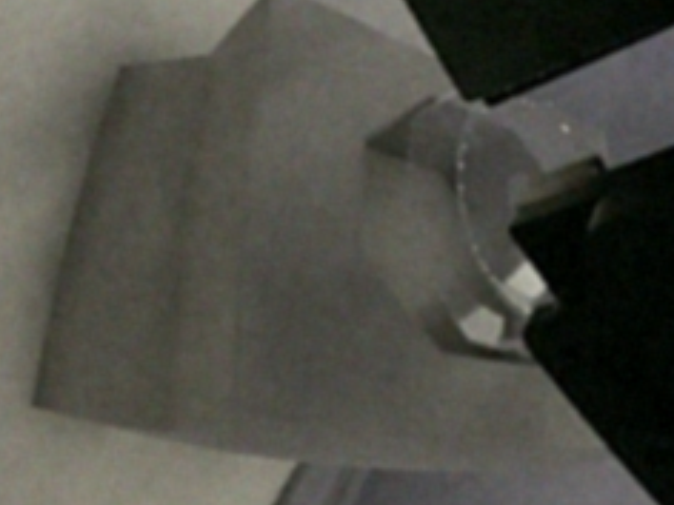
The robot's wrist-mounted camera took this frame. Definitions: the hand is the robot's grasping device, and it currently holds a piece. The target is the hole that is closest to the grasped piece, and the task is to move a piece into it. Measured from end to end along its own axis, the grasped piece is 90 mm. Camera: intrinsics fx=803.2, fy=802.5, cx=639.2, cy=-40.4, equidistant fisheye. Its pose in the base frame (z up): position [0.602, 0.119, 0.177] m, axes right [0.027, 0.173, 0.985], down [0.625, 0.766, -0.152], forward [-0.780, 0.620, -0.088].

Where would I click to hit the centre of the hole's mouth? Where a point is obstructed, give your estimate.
(479, 228)
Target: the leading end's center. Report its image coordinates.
(507, 217)
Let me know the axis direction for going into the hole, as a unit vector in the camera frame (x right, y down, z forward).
[-0.74, 0.54, 0.40]
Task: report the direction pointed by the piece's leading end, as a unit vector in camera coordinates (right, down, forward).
[-0.84, 0.38, 0.37]
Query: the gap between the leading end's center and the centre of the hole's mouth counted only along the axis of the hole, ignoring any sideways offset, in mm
23.2
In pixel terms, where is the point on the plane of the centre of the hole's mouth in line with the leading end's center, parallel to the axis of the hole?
(444, 250)
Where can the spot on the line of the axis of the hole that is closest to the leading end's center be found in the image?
(541, 194)
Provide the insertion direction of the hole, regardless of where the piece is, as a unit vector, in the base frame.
[0.00, 0.53, -0.85]
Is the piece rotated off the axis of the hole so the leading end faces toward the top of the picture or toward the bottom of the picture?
up
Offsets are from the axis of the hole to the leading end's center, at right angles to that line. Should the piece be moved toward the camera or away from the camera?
away from the camera
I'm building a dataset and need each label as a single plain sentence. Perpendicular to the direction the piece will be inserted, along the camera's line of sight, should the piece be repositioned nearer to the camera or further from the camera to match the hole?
It should be repositioned further from the camera.
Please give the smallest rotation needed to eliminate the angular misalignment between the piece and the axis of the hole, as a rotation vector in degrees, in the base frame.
[10, -4, -2]
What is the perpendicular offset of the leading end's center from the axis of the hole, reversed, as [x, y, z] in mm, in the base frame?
[-11.4, 8.1, 5.1]
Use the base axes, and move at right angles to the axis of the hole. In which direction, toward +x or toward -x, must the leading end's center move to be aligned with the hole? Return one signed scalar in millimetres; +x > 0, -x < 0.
-11.4
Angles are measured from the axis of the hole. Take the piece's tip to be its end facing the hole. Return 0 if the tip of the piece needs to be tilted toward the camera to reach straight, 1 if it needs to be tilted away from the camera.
1
